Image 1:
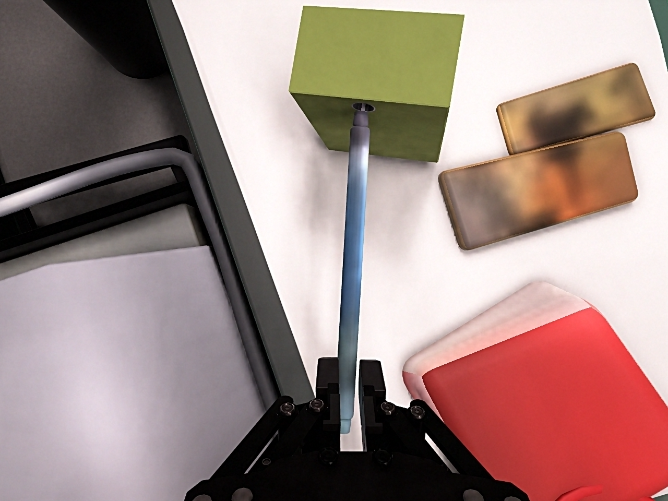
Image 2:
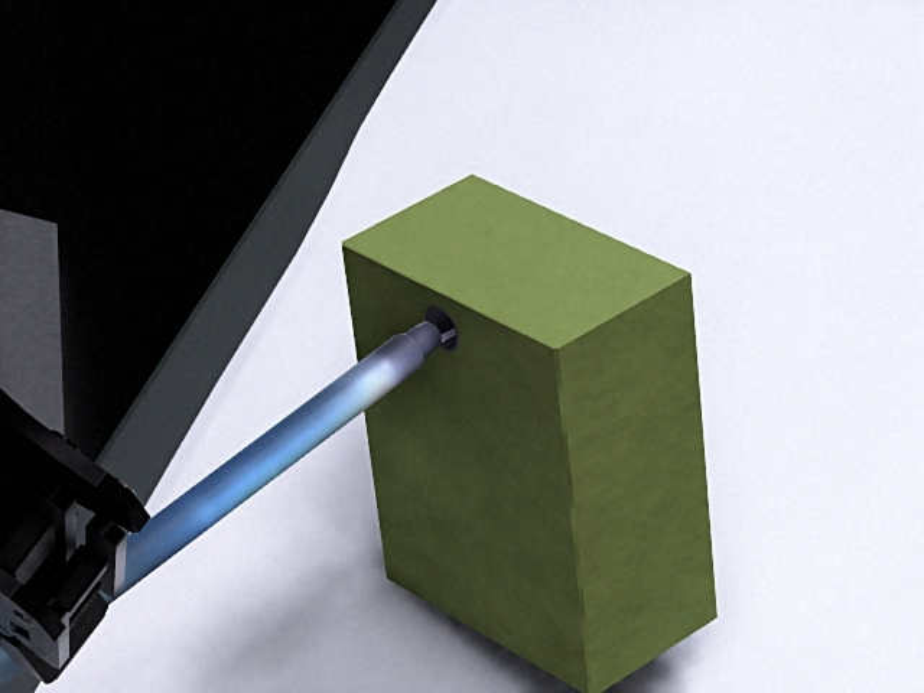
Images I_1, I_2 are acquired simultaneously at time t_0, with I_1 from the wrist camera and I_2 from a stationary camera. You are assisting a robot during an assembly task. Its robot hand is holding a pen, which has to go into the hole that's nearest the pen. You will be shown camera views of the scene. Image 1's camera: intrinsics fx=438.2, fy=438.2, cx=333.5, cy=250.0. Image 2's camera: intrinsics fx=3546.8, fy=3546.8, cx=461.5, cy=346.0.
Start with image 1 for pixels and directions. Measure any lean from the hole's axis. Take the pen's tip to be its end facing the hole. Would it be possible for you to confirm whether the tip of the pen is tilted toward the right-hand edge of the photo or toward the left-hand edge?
It is tilted toward the left-hand edge.
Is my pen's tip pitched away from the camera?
No.
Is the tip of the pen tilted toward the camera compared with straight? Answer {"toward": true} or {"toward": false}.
{"toward": true}
